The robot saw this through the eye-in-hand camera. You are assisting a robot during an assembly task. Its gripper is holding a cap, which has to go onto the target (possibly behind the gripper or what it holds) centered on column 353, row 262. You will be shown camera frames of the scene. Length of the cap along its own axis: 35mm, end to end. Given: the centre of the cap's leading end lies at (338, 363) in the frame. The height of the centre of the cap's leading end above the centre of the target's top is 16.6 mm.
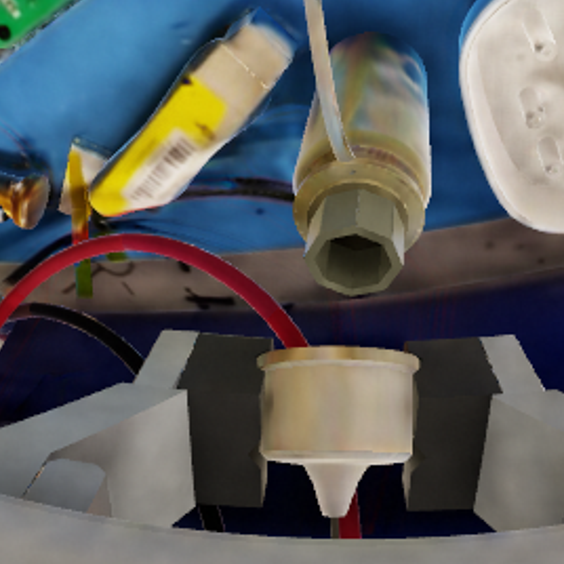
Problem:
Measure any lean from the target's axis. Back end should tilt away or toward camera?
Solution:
toward
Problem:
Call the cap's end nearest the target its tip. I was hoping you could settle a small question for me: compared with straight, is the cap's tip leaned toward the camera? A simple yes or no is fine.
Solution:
Yes
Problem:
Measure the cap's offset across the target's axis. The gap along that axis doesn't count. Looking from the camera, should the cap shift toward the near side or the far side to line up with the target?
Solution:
Near side
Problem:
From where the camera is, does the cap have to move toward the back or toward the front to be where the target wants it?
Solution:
front
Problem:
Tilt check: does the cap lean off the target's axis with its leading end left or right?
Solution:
left
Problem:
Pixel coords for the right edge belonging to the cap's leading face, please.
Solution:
(418, 362)
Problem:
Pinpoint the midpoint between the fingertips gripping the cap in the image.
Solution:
(337, 377)
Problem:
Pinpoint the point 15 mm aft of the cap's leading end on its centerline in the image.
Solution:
(335, 481)
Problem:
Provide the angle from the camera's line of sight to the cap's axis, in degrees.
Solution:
78.7
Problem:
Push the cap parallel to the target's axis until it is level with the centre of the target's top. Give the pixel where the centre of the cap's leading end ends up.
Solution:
(350, 271)
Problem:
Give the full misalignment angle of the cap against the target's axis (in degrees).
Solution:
26.8
